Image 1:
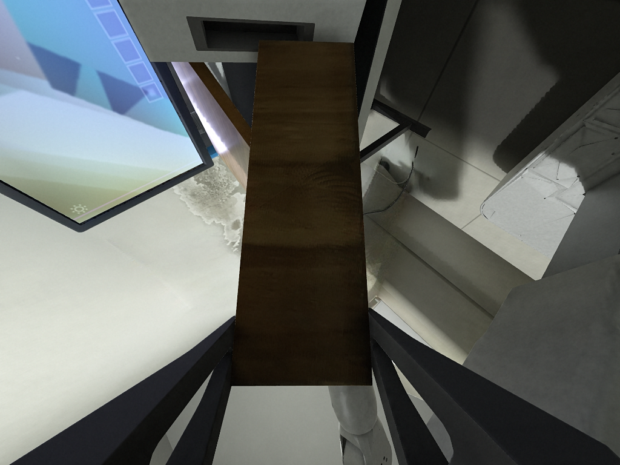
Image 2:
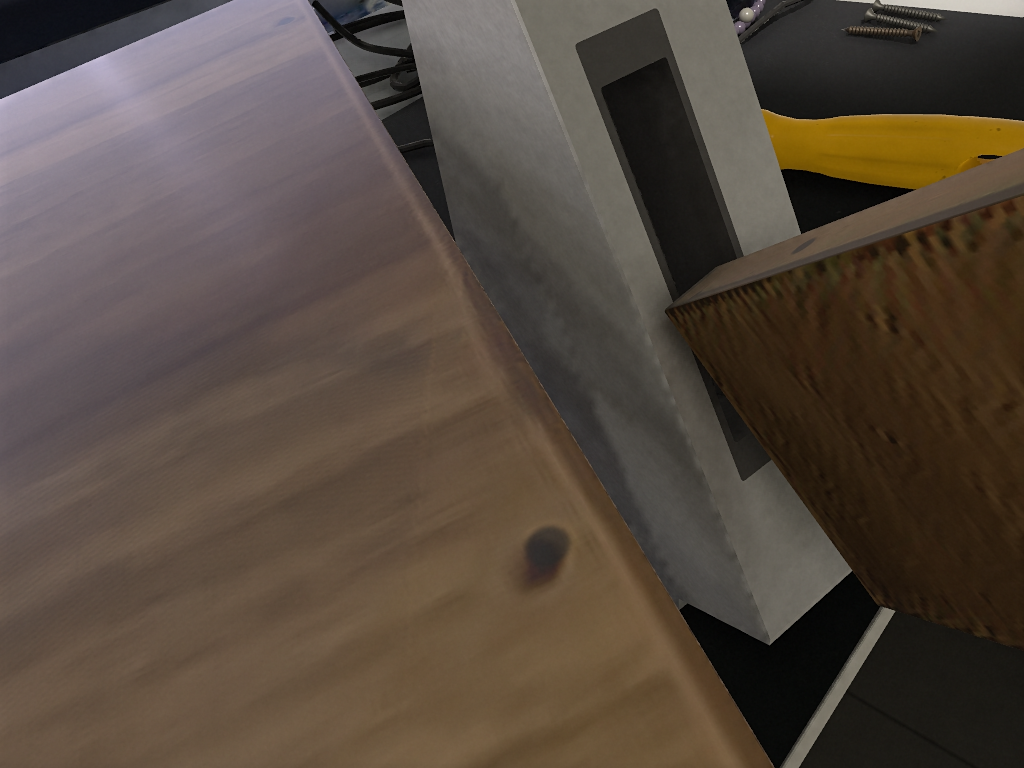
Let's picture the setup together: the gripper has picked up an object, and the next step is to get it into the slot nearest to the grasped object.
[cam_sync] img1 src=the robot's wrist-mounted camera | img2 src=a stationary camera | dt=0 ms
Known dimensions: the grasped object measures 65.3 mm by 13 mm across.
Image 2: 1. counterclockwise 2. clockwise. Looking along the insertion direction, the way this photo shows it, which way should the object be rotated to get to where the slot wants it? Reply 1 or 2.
2

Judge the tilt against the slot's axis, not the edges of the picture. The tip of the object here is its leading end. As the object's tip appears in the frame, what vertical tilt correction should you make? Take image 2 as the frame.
Tip tilted up

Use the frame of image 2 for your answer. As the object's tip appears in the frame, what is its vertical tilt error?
Tip tilted down

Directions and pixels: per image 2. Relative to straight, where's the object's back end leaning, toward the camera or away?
It's leaning toward the camera.

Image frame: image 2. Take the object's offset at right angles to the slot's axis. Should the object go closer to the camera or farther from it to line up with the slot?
Closer

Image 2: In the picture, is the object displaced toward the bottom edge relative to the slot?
Yes

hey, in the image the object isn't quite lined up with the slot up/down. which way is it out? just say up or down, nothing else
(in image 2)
down

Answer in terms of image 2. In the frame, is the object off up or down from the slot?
down
